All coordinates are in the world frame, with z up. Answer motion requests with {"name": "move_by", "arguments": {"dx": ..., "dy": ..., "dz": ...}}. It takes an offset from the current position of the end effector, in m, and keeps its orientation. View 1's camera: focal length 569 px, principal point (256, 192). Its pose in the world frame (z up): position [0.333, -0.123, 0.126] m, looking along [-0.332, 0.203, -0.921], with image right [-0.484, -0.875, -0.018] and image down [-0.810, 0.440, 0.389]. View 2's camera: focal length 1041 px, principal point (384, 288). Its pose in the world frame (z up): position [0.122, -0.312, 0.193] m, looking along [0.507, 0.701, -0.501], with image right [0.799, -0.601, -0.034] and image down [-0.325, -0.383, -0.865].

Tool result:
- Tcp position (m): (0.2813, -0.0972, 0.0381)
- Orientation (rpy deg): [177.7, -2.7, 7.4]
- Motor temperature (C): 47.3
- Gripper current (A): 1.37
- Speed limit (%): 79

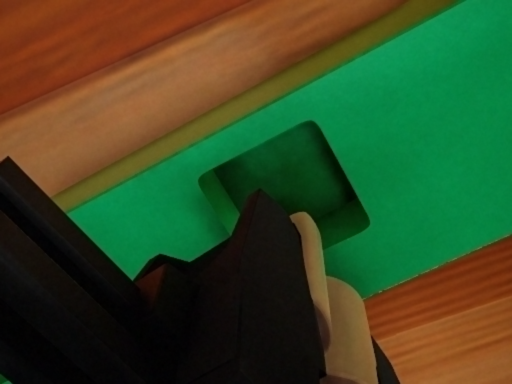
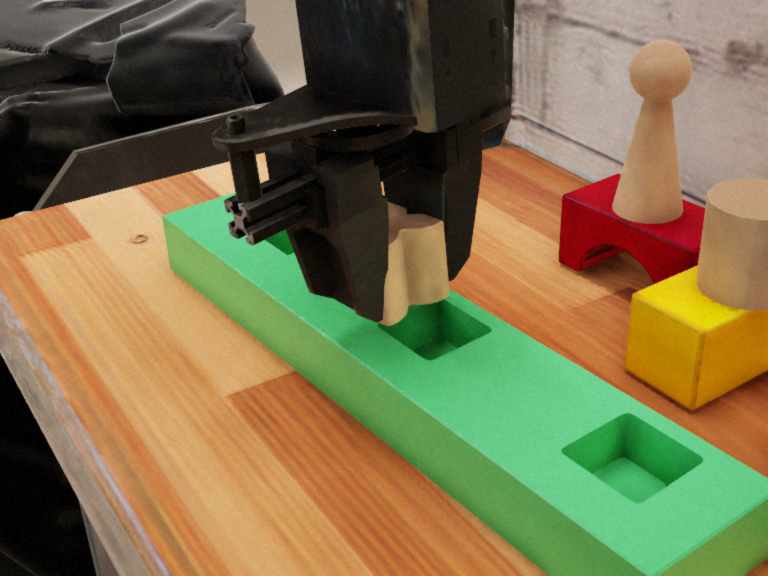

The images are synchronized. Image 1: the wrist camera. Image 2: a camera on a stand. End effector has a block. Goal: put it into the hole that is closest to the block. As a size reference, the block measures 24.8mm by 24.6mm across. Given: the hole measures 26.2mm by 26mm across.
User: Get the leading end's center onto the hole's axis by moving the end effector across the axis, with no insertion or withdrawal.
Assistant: {"name": "move_by", "arguments": {"dx": 0.0095, "dy": -0.0068, "dz": 0.0000}}
